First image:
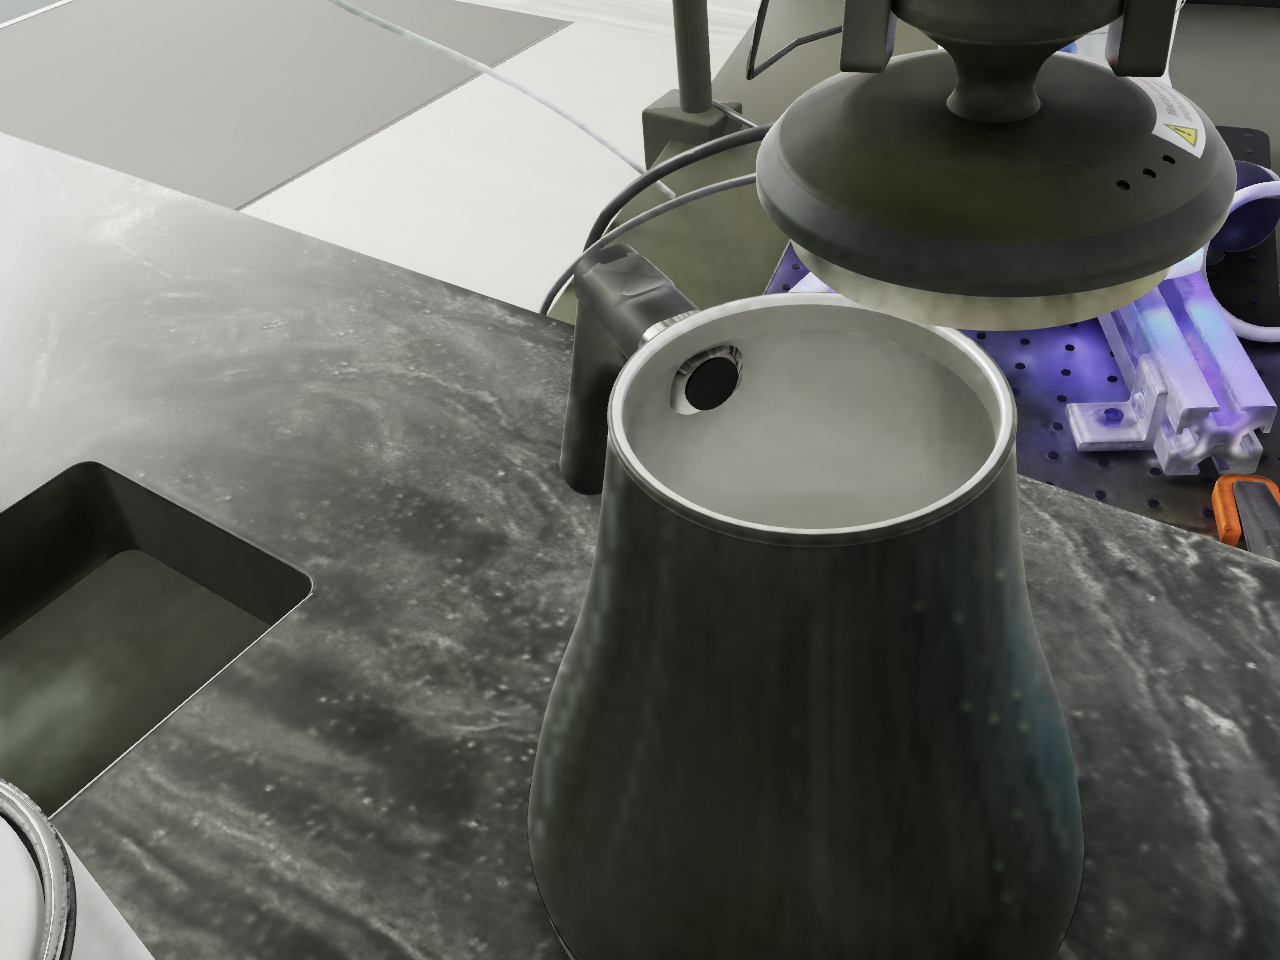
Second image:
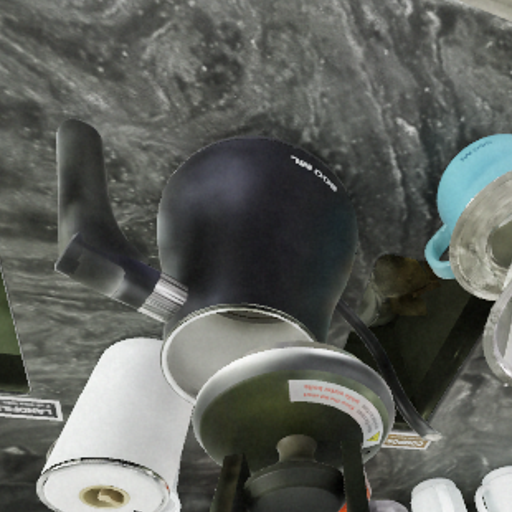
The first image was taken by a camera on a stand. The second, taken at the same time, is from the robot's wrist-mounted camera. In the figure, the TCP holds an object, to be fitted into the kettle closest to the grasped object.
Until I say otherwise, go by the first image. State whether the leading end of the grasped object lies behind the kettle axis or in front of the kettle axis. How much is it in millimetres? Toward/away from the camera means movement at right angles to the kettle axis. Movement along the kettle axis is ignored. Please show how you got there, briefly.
The first image: leading end at (978, 226), kettle at (808, 398)
The second image: leading end at (297, 398), kettle at (244, 368)
Let g be the gap along the axis, d the offset away from the first image's camera, and s the offset to the right in the first image
s ≈ 29.4 mm
In the first image it looks 32.0 mm out along the axis: 0.8 g + 0.6 d - 0.05 s = 32.0
In the second image it looks 10.7 mm out along the axis: 0.72 g - 0.64 d - 0.25 s = 10.7
Solving: g = 34.2 mm, d = 10.2 mm
=> behind, 10.2 mm
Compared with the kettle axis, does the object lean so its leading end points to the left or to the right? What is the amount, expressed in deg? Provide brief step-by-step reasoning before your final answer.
Leading end at (978, 226)
30 mm back along its center line: (997, 66)
If it were straight, that would be at (998, 65)
The difference has a component of 0.9 px to the left
At about 6.21 px/mm, that's 0.9 / 6.21 = 0.1 mm
Its tail end leans asin(0.1 / 30) = 0° that way
=> 0°
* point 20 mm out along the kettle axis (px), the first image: (810, 314)
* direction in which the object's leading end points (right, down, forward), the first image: [0.08, 0.75, 0.66]
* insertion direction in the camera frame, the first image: [0.07, 0.75, 0.65]
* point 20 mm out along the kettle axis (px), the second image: (240, 399)
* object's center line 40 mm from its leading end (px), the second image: (296, 487)
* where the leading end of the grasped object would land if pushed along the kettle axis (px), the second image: (297, 344)
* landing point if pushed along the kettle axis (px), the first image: (958, 376)
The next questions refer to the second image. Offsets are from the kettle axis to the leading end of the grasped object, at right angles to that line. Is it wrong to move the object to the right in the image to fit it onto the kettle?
Yes
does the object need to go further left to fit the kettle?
yes
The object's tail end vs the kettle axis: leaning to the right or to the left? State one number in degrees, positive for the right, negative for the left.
0
